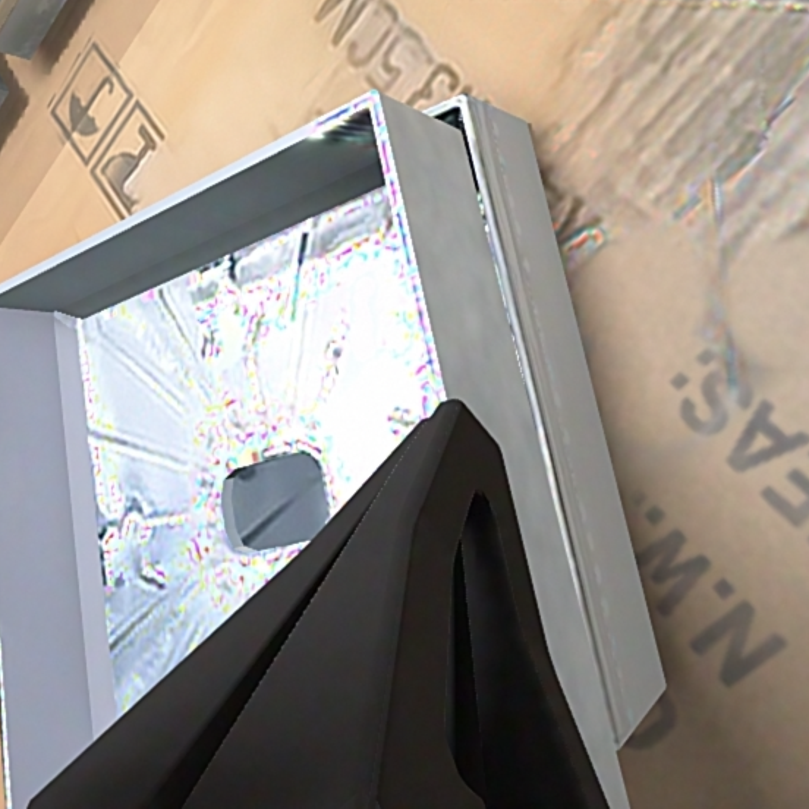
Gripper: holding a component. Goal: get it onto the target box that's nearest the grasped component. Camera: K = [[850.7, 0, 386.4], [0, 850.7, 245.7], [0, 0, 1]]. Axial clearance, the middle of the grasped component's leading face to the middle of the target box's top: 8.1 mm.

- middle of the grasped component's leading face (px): (282, 501)
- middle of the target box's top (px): (290, 446)
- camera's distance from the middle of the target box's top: 21.0 cm
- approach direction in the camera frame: [0.55, 0.07, 0.83]
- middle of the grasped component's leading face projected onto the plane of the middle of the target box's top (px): (304, 495)
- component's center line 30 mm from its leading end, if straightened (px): (182, 529)
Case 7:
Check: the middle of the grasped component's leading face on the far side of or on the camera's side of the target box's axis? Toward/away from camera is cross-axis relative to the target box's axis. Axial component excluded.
camera's side
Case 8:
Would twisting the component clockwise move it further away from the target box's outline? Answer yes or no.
No
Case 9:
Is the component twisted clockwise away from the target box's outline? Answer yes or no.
No
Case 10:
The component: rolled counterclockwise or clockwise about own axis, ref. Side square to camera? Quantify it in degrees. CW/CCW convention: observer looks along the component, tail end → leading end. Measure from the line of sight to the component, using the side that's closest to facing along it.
counterclockwise, 2 degrees
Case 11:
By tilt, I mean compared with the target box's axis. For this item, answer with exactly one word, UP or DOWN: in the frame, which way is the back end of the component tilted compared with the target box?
UP
